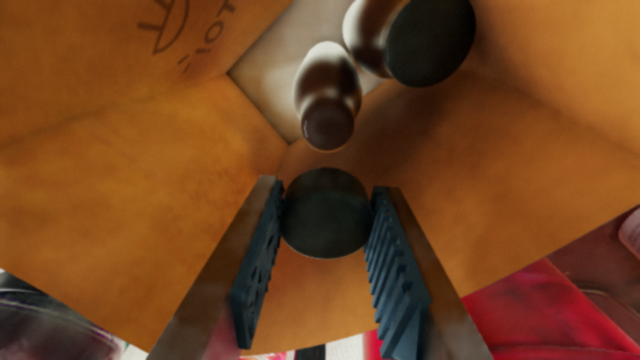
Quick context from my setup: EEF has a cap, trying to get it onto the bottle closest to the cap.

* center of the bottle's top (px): (327, 131)
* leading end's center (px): (326, 201)
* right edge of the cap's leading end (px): (367, 201)
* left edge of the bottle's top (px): (304, 131)
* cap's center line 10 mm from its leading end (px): (326, 220)
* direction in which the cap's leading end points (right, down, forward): [0.01, -0.57, 0.82]
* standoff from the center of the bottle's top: 33.9 mm
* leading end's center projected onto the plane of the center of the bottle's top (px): (326, 157)
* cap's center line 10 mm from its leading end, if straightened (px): (325, 220)
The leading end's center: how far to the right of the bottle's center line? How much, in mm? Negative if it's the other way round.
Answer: -0.1
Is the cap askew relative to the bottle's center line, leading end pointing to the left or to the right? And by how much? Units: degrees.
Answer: 1 degree left
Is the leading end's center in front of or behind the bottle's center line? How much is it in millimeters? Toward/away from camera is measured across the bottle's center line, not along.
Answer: 13.9 mm behind
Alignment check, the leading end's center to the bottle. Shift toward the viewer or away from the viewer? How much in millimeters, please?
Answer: 13.9 mm toward
